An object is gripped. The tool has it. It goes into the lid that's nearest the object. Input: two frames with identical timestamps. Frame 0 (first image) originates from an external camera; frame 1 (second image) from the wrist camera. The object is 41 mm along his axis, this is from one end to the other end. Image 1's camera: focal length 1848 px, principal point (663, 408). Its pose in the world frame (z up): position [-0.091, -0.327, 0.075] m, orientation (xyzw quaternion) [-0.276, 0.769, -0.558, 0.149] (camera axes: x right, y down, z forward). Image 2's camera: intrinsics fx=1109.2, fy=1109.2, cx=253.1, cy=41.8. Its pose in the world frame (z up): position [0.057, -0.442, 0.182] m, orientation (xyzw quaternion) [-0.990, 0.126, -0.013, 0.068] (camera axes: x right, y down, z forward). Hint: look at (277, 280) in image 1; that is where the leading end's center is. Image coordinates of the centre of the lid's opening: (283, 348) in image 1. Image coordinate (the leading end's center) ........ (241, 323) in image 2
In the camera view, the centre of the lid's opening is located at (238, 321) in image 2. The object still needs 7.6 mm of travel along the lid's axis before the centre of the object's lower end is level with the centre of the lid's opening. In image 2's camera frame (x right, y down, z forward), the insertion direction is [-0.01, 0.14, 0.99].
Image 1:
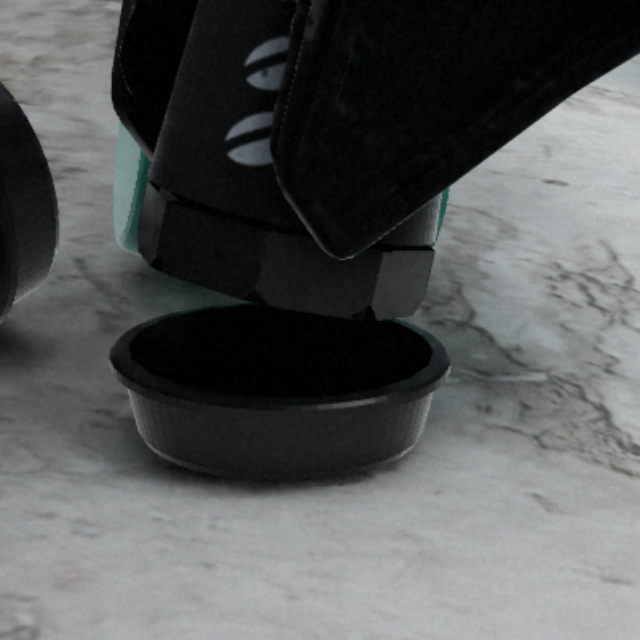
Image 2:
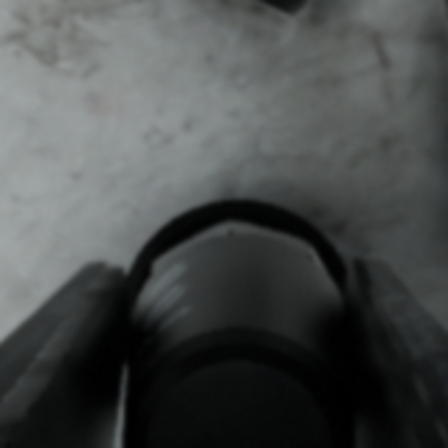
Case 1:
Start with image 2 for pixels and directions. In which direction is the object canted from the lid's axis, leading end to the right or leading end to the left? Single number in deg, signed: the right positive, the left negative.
0
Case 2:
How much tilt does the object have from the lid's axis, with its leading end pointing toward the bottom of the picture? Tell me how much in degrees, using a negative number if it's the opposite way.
-12
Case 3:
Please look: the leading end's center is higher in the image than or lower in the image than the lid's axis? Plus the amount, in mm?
higher, 0.5 mm
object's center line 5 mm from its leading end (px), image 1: (287, 236)
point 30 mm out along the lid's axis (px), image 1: (286, 73)
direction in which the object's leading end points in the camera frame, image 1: [-0.25, 0.95, 0.20]
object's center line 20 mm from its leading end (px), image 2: (240, 376)
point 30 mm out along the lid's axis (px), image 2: (238, 348)
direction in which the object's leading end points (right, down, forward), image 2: [-0.01, -0.08, 1.00]
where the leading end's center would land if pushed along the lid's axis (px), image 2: (241, 317)
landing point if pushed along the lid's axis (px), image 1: (277, 348)
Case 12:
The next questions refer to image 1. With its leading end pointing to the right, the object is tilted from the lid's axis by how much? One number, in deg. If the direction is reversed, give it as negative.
-11
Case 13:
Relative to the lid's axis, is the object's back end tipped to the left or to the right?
right
